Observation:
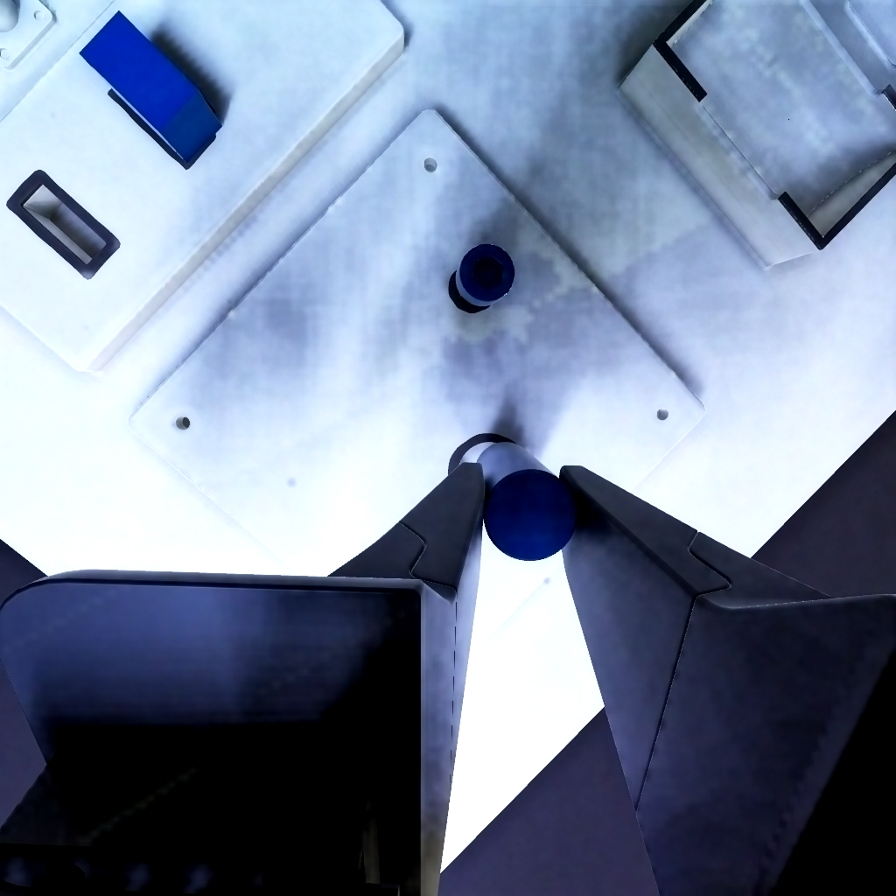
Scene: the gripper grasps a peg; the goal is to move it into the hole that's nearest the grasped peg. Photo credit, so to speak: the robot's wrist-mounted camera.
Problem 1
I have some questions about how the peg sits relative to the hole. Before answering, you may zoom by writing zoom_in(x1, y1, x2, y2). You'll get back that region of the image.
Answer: zoom_in(420, 320, 640, 540)
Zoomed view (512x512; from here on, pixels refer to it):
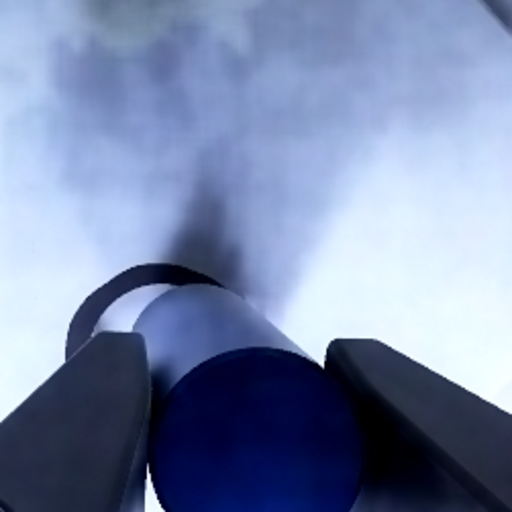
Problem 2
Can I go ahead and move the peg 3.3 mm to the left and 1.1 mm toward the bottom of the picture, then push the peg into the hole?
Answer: Not yet. Swing the peg's back end 7 degrees to the right, pivoting on its leading end. Then make that move, and guide it straight in.
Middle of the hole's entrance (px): [160, 357]
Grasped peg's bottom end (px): [197, 354]
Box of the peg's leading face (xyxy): [127, 283, 268, 423]
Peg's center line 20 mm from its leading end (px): [215, 384]
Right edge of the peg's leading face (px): [269, 354]
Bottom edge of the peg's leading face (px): [197, 424]
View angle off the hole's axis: 14 degrees
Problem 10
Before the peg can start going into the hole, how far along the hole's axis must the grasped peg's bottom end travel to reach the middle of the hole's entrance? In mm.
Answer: Can't tell exactly from nearly end-on: roughly 2 to 18 mm. A look from the side would help.
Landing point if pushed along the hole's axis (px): [188, 346]
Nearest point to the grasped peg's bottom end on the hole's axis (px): [168, 364]
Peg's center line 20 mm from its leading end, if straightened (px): [240, 387]
